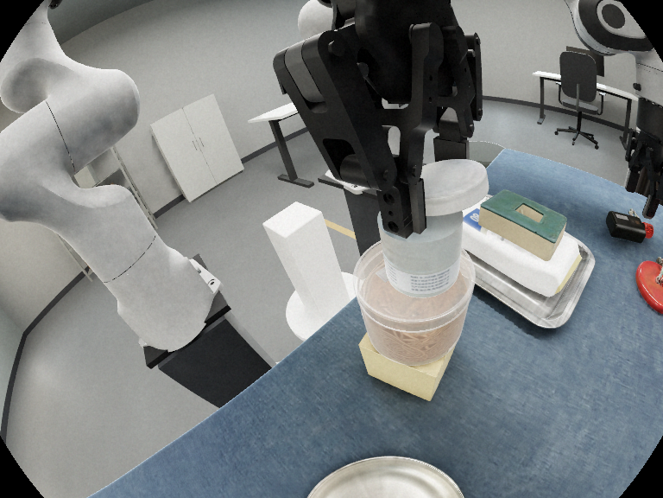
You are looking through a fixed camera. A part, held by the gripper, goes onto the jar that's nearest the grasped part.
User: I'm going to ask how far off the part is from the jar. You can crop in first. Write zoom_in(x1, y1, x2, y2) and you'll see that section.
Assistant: zoom_in(300, 120, 520, 340)
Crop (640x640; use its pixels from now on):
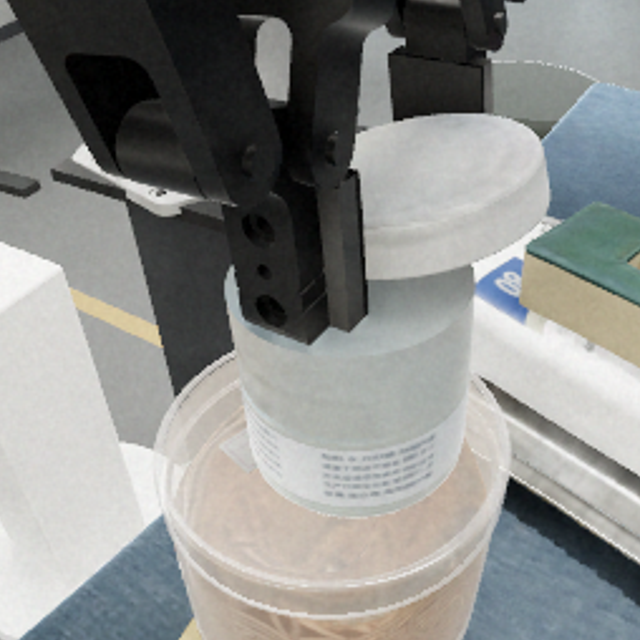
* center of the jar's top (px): (349, 273)
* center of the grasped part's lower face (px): (419, 210)
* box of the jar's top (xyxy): [224, 210, 474, 356]
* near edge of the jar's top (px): (345, 357)
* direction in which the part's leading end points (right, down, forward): [0.39, 0.79, 0.47]
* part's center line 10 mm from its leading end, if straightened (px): (418, 164)
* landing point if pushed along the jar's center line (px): (420, 241)
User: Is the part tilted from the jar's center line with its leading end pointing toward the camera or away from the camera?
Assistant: toward
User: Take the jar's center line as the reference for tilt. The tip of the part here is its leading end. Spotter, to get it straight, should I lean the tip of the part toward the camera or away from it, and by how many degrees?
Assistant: Away from the camera, 5.2°
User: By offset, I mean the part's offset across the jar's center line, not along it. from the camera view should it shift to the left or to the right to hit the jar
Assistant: to the left
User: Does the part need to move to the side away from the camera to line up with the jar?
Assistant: No
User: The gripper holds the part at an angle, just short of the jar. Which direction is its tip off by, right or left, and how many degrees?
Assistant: Right, 11.0 degrees
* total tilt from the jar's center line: 12.1°
